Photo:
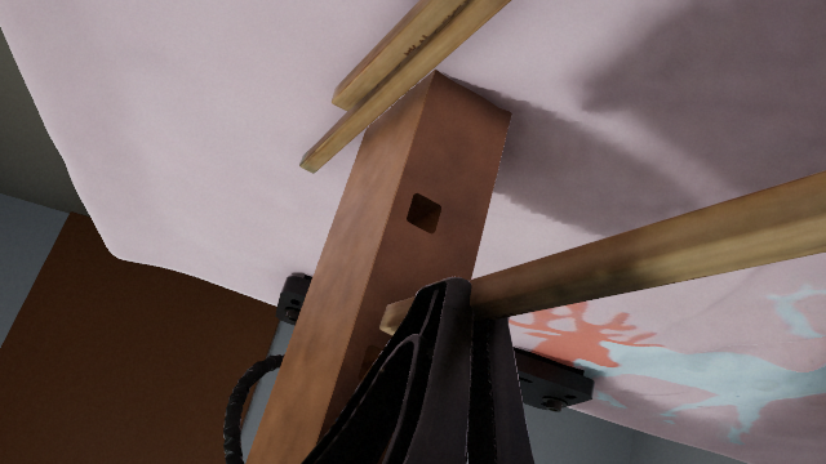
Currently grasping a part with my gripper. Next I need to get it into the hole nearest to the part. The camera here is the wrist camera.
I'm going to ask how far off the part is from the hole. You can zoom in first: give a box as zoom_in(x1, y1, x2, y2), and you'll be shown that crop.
zoom_in(260, 260, 440, 440)
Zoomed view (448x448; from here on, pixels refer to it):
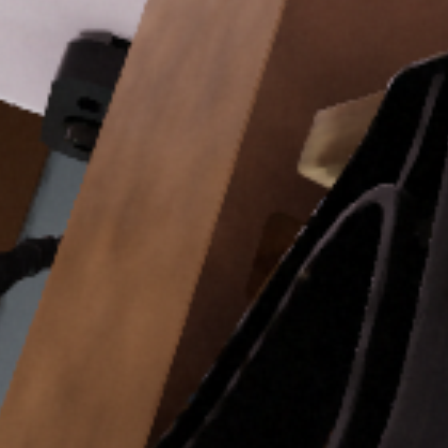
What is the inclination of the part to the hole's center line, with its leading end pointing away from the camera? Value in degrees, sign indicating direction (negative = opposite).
0
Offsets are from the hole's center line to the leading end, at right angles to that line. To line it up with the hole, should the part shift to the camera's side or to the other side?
the camera's side
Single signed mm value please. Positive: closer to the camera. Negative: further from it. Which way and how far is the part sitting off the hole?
-1.9
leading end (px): (331, 155)
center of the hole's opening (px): (296, 269)
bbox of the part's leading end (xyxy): [291, 109, 370, 201]
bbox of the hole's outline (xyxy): [242, 207, 349, 332]
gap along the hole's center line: 8.3 mm
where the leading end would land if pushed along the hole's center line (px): (291, 167)
